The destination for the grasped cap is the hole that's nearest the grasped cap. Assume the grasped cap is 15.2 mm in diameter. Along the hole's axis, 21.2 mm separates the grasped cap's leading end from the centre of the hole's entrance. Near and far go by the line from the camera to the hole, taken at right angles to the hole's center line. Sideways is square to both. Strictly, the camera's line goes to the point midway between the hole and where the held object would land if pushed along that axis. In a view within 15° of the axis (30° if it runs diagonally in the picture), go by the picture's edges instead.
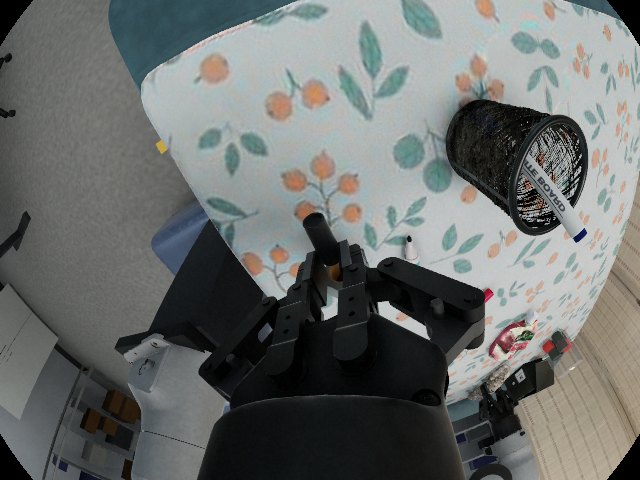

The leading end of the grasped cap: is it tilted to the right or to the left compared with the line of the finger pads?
Left

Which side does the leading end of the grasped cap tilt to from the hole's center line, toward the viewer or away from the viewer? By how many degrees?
13 degrees toward

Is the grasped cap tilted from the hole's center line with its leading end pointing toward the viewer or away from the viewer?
Toward

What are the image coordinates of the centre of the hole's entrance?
[340, 271]

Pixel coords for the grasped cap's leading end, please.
[331, 257]

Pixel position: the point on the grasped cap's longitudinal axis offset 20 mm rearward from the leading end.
[322, 238]

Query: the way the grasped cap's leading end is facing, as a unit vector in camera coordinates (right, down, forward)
[0.33, 0.63, 0.70]

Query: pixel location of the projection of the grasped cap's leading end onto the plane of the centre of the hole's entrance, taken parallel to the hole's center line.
[338, 268]

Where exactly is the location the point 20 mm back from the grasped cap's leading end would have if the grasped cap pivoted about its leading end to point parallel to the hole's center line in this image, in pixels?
[324, 244]

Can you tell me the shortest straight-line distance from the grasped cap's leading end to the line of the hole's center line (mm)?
3
